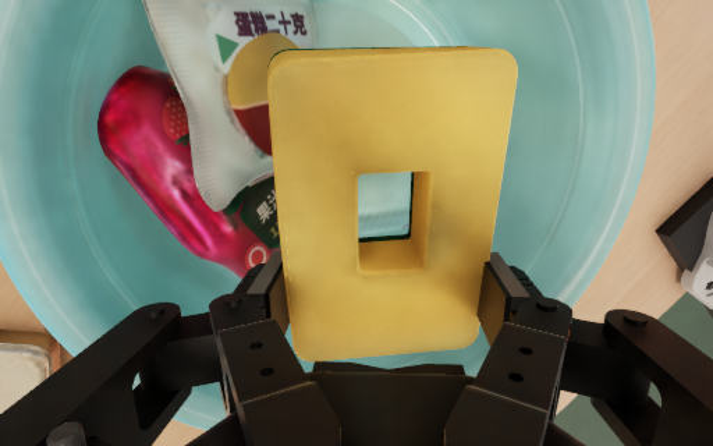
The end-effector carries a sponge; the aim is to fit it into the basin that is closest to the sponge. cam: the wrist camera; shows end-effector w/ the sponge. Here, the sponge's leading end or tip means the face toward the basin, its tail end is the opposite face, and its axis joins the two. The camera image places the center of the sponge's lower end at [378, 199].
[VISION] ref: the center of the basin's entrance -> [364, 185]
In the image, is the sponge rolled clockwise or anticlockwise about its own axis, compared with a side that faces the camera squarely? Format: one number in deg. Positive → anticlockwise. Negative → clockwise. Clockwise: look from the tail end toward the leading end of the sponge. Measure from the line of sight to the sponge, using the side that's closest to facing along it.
-19.5

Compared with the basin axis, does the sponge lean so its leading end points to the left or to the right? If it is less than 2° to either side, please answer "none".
right

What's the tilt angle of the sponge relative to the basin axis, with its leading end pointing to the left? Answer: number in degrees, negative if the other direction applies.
-6.9

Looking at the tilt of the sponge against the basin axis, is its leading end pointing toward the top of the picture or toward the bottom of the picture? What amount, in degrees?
6.2° up

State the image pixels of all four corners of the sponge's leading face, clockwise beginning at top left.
[265, 49], [488, 43], [455, 303], [294, 317]

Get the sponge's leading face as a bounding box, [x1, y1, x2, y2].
[265, 43, 488, 317]

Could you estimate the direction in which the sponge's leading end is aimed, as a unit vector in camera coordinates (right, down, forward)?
[-0.12, -0.47, 0.87]

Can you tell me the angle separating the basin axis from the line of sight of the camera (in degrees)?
22.6

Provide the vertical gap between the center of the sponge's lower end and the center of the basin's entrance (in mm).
14.5

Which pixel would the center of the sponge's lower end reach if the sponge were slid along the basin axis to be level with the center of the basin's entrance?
[367, 187]
